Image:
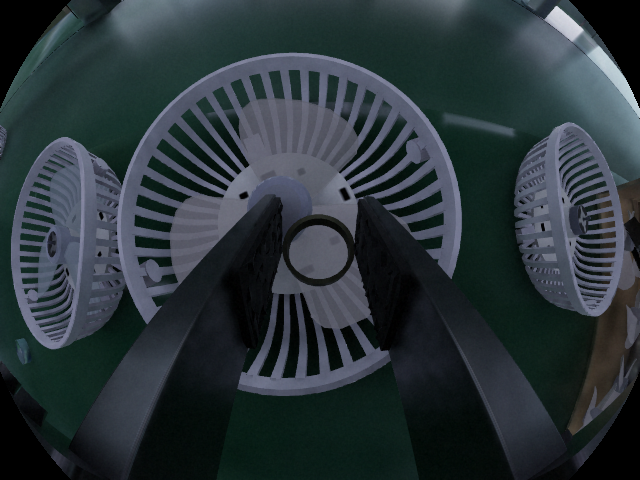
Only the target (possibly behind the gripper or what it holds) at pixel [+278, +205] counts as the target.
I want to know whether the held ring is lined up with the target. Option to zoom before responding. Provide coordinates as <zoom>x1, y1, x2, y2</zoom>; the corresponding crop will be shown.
<zoom>200, 110, 460, 370</zoom>
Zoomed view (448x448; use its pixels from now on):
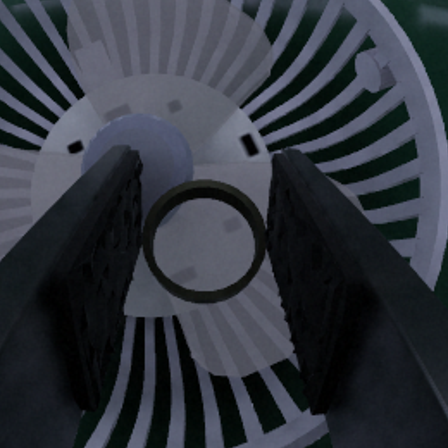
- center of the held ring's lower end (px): (204, 245)
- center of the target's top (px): (135, 165)
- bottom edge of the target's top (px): (133, 221)
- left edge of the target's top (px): (81, 166)
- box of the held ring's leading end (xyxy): [146, 191, 262, 303]
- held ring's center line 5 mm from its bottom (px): (204, 240)
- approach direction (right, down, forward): [-0.02, 0.09, 1.00]
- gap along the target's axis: 3.9 mm
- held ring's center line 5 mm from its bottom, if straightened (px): (204, 245)
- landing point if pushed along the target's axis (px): (204, 246)
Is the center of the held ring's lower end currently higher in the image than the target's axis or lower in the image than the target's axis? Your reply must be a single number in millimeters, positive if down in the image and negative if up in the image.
21.0
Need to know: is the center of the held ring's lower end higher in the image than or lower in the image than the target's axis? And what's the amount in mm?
lower, 21.0 mm
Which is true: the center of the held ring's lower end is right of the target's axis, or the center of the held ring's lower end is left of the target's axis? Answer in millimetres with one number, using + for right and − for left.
18.0
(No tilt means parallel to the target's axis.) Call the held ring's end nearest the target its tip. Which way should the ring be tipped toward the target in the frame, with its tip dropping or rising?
rising
